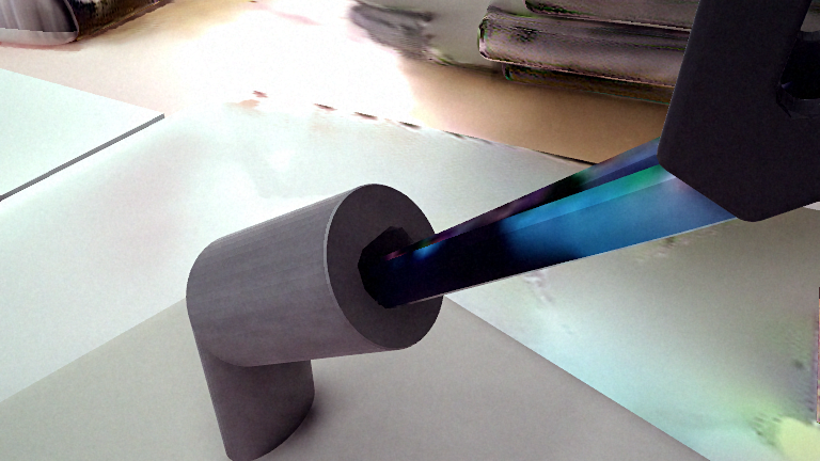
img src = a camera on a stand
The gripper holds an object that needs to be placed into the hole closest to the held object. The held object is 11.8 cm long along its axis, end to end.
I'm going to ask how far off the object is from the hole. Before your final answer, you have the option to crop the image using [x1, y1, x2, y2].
[180, 21, 620, 461]
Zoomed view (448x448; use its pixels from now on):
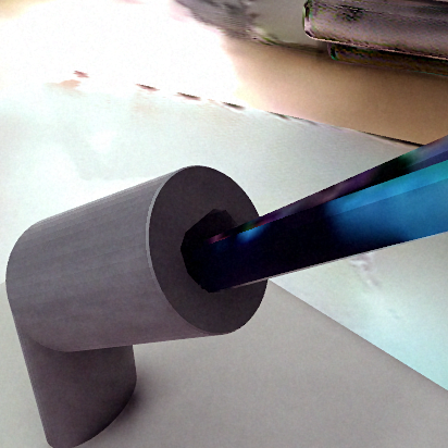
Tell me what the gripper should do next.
Tilt the object's back end 5° toward the bottom of the picture and 2° away from the viewer, pivoting on its leading end. Shift the object 3.9 mm toward the top of the picture and 4.1 mm away from the viewer. Then slide it straight in.
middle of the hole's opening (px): [214, 247]
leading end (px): [211, 266]
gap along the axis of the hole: 1.8 mm
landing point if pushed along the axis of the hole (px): [205, 267]
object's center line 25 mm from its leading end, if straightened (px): [302, 247]
